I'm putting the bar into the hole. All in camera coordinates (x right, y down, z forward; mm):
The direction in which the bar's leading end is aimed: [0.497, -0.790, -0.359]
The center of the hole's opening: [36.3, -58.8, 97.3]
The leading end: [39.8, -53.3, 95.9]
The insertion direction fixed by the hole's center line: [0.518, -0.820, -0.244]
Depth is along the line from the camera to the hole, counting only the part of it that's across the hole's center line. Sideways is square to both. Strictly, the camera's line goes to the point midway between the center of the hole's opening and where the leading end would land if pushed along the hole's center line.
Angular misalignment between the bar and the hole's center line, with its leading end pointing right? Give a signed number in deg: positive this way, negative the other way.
0.1
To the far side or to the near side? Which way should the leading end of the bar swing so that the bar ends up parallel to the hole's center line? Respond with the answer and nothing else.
far side
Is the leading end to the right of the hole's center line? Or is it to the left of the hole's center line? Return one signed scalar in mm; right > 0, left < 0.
5.9
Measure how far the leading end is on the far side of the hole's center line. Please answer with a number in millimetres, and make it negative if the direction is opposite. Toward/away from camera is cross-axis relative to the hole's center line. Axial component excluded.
-2.0
